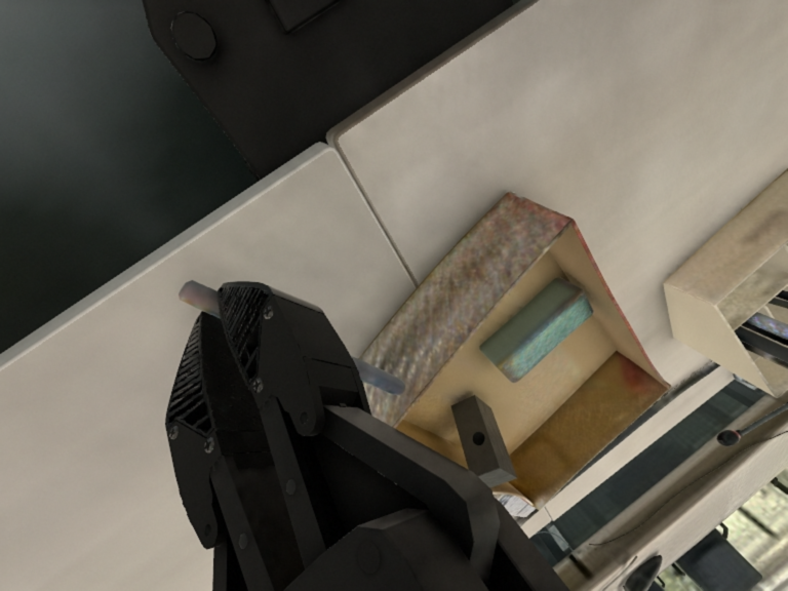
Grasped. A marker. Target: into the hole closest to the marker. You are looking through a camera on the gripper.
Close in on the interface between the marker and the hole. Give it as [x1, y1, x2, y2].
[310, 300, 540, 530]
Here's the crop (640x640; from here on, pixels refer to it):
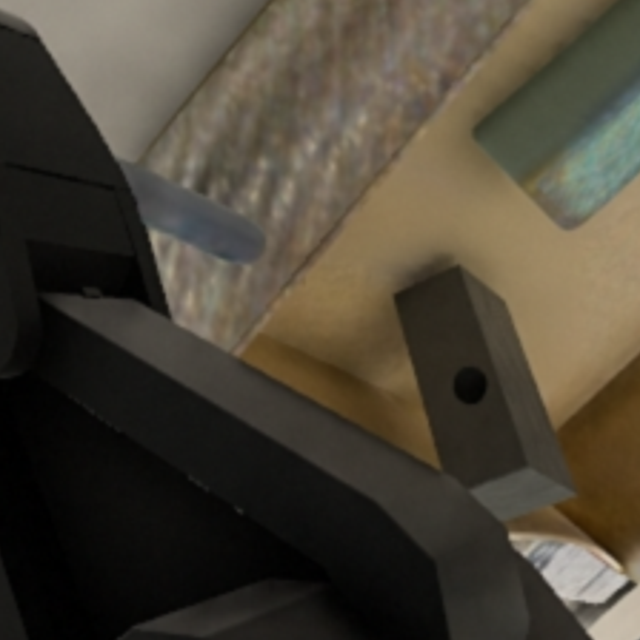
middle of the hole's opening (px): (470, 385)
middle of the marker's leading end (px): (252, 246)
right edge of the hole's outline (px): (487, 381)
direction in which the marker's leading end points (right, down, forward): [0.68, 0.46, 0.57]
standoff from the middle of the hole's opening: 142.1 mm
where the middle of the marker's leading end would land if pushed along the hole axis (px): (491, 399)
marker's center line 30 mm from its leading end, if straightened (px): (177, 198)

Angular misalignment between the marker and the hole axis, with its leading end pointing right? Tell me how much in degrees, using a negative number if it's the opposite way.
7

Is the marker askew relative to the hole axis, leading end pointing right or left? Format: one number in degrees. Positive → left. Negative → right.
-7

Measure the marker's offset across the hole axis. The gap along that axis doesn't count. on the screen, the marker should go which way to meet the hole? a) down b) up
b

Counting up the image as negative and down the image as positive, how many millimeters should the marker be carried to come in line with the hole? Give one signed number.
-6.2 mm
